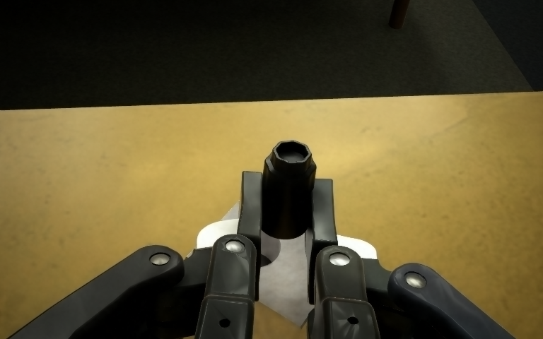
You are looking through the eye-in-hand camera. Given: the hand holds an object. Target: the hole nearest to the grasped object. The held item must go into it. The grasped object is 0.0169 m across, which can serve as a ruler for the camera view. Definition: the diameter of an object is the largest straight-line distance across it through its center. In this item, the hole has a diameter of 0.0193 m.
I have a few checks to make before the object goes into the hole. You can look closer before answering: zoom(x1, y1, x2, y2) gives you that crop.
zoom(190, 99, 430, 339)
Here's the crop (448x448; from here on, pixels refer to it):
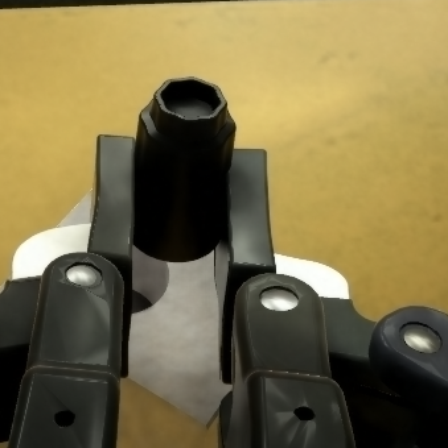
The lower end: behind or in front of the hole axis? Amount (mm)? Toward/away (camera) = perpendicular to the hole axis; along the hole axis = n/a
4.3 mm in front
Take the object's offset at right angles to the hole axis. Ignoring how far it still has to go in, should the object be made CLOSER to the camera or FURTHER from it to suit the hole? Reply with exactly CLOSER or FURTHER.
FURTHER
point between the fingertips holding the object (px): (175, 193)
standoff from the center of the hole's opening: 20.9 mm
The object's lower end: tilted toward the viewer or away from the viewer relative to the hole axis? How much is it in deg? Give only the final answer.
6.3 degrees toward
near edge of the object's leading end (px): (168, 263)
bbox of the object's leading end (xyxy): [125, 194, 221, 263]
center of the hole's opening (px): (118, 272)
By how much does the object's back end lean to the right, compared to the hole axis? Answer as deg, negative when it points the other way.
-1.3
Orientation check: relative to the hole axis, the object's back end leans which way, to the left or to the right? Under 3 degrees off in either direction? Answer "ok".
ok
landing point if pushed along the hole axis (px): (161, 297)
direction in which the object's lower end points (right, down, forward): [-0.08, 0.76, 0.65]
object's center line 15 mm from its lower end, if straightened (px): (183, 171)
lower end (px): (173, 227)
